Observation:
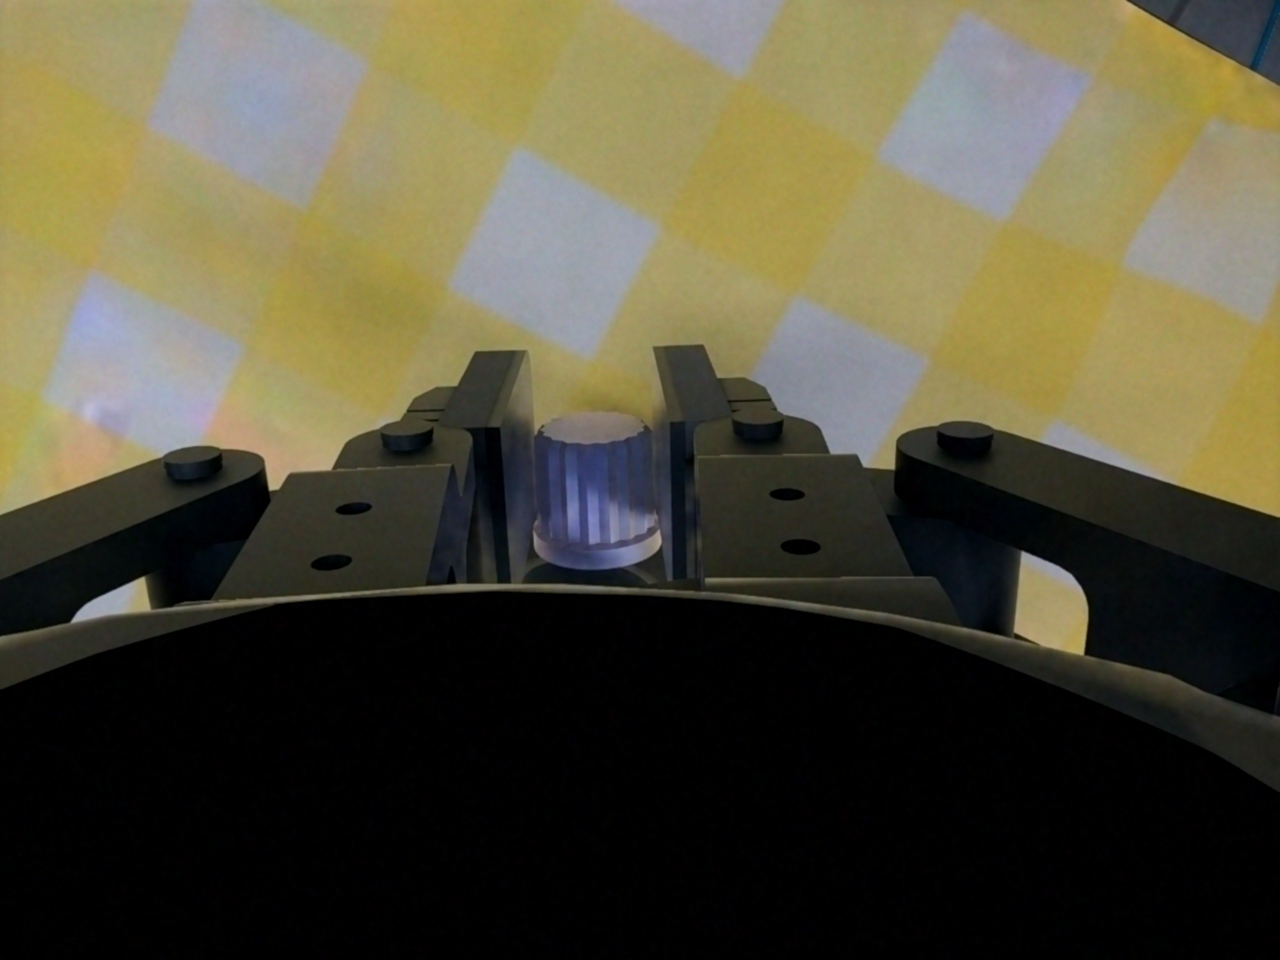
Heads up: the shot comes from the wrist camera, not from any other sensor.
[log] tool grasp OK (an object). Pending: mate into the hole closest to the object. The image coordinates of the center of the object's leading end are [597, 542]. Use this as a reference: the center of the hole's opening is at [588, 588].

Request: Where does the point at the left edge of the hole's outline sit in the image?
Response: [522, 579]

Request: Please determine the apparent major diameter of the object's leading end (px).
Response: 127

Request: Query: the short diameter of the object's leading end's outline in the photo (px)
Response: 51

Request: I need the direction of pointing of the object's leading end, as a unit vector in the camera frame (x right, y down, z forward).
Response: [0.02, 0.93, 0.35]

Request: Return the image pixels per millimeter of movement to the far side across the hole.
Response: 3.3

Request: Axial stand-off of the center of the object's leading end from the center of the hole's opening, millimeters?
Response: 6.7 mm

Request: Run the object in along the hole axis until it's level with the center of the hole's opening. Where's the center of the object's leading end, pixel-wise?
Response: [592, 587]

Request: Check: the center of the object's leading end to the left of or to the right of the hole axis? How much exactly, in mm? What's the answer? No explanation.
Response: 0.5 mm right

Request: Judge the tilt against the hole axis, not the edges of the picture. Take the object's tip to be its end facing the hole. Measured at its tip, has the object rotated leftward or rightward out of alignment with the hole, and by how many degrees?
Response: Rightward, 9°

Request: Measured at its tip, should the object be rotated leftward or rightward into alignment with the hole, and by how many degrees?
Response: Leftward, 9°
